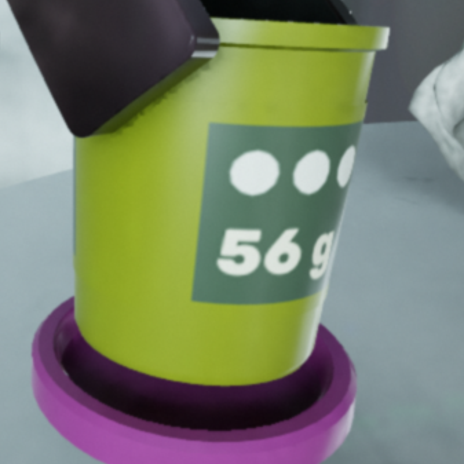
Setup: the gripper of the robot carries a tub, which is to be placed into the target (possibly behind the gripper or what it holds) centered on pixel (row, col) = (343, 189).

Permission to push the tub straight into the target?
Not yet. Tilt the tub's rear end 6.1 degrees toward the camera, pivoting on its bottom. Then push it straight in.
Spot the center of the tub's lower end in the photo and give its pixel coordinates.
(190, 330)
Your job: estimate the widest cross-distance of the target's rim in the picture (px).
274
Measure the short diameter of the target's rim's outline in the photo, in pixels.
139
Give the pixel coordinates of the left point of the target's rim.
(58, 329)
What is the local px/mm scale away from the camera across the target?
3.3
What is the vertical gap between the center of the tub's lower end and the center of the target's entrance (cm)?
0.2
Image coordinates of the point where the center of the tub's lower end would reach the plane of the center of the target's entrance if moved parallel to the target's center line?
(189, 342)
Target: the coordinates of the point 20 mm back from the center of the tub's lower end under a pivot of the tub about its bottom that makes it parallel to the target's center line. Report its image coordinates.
(197, 212)
